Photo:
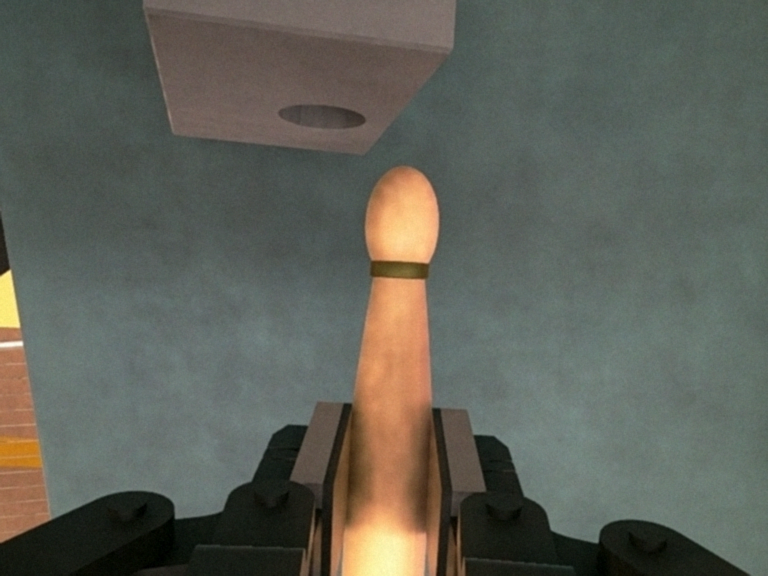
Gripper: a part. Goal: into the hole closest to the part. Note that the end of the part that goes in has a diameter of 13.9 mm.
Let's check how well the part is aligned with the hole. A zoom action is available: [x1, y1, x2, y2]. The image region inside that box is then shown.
[230, 30, 640, 440]
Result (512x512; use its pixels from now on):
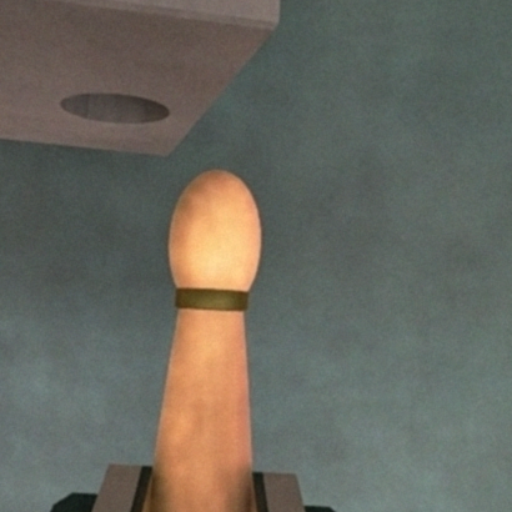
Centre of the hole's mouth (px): [114, 109]
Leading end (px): [218, 171]
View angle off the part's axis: 82°
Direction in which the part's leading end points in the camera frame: [0.06, -1.00, -0.01]
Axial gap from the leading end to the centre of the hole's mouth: 8 mm
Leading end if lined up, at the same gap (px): [111, 164]
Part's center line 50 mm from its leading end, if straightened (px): [198, 506]
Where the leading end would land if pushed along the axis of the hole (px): [222, 115]

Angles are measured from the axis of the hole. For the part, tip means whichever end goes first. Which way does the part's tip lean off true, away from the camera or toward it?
Toward

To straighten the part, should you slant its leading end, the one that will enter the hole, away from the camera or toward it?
away
